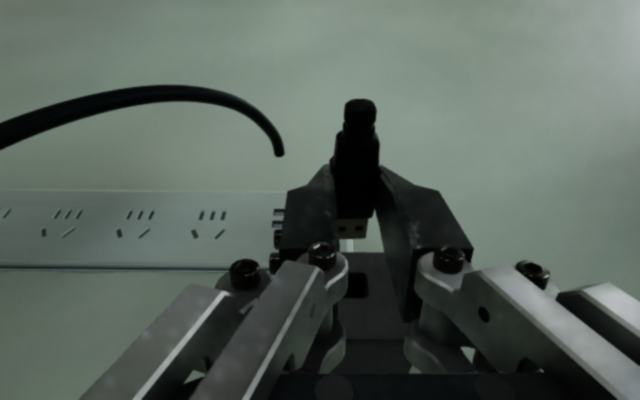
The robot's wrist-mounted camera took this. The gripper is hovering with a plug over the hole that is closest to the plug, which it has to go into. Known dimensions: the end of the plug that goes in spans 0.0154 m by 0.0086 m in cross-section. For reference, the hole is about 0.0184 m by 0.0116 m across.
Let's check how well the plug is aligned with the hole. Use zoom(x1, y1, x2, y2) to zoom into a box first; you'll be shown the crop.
zoom(210, 80, 450, 320)
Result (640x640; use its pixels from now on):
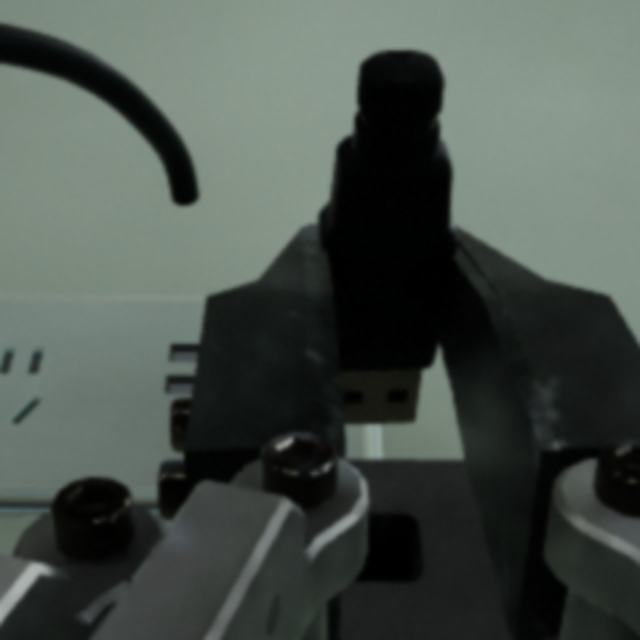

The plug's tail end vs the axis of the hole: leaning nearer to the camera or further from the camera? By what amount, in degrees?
0.4° nearer

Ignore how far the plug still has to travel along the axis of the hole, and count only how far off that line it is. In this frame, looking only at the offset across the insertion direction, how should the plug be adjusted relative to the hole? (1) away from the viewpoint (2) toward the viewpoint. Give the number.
2

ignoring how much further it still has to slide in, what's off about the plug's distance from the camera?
it's too far

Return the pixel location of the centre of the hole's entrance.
(357, 546)

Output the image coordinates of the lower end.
(370, 412)

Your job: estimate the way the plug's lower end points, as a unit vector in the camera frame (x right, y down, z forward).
[-0.01, 0.71, 0.70]

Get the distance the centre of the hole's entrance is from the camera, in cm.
15.1 cm

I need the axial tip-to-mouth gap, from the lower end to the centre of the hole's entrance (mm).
18

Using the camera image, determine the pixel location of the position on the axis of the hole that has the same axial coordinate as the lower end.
(364, 469)

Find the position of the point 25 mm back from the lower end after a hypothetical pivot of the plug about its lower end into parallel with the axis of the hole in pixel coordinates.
(382, 277)
